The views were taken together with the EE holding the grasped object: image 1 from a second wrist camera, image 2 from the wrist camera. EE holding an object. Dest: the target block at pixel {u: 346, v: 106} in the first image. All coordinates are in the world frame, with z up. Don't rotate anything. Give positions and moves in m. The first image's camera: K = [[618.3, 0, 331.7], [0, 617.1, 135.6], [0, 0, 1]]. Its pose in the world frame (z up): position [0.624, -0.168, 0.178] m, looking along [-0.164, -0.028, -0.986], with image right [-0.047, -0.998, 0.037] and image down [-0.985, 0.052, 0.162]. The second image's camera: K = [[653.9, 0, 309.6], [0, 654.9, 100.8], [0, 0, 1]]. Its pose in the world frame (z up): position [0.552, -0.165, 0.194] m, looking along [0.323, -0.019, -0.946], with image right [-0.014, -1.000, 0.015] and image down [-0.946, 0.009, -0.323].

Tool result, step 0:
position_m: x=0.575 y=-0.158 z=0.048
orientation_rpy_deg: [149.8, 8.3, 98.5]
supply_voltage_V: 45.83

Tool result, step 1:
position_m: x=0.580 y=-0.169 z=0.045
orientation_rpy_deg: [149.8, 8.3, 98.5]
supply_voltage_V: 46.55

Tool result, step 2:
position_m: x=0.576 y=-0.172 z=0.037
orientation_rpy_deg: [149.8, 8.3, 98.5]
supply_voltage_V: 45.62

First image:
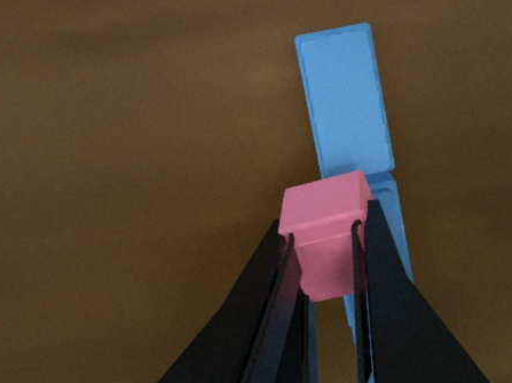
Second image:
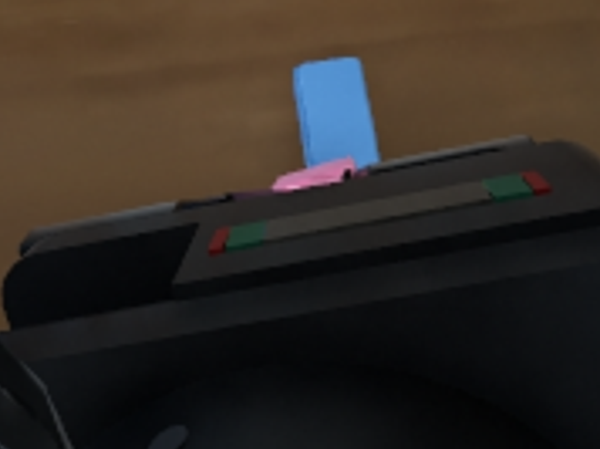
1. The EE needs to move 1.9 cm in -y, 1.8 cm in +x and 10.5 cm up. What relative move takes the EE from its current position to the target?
x=0.018 y=-0.019 z=0.105
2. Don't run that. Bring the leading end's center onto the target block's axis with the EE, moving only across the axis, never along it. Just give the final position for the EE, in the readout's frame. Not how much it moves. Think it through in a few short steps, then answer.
Now at x=0.576 y=-0.172 z=0.037
Move by x=0.025 y=-0.004 z=0.000
x: 0.576 + 0.025 = 0.601
y: -0.172 - 0.004 = -0.176
z: 0.037 + 0.000 = 0.037
Answer: x=0.601 y=-0.176 z=0.037
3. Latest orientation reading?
[149.8, 8.3, 98.5]
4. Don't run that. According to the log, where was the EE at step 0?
x=0.575 y=-0.158 z=0.048
